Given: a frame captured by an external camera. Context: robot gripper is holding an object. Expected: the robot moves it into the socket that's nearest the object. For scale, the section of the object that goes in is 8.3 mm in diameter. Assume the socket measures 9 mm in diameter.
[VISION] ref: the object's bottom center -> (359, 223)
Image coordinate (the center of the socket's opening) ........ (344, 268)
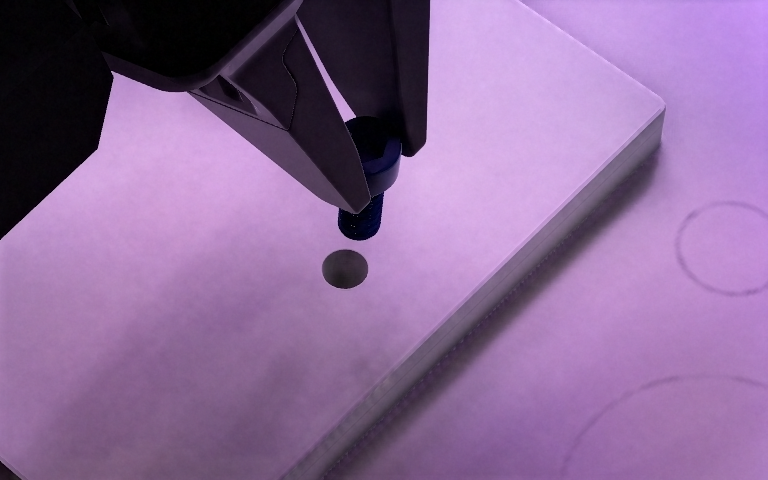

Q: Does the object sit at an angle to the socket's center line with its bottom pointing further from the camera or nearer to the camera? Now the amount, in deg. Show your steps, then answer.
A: If it were straight, the object would be seen about 34° from end-on
It's seen about 30° from end-on
Its rear end leans 34 - 30 = 4° nearer to the camera, so its bottom points further from the camera
Answer: 4° further

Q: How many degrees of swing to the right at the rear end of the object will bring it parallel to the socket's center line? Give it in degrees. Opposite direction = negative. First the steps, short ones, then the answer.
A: Bottom at (359, 223)
20 mm back along its center line: (366, 168)
If it were straight, that would be at (357, 162)
The difference has a component of 8.1 px to the right
At about 5.44 px/mm, that's 8.1 / 5.44 = 1.5 mm
Its rear end leans asin(1.5 / 20) = 4° that way, so its bottom points to the left
Answer: -4

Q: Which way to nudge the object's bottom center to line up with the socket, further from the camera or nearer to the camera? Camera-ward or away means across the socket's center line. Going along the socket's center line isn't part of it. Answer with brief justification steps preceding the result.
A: Bottom at (359, 223), socket at (344, 268)
Gap along the axis ≈ 18.3 mm
Pushed straight in, it lands at (359, 274)
Its miss has a component of 6.4 px nearer to the camera
Scale that way ≈ 4.28 px/mm
Offset = 6.4 / 4.28 = 1.5 mm
Answer: further

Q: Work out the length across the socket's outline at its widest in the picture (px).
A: 46

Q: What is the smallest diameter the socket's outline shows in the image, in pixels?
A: 38

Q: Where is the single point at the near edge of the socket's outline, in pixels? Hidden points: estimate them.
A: (345, 288)

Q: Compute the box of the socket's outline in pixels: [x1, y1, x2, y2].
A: [322, 249, 367, 288]

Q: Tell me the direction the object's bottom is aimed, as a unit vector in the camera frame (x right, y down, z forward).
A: [-0.08, 0.49, 0.87]

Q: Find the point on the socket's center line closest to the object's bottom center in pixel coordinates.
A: (343, 217)
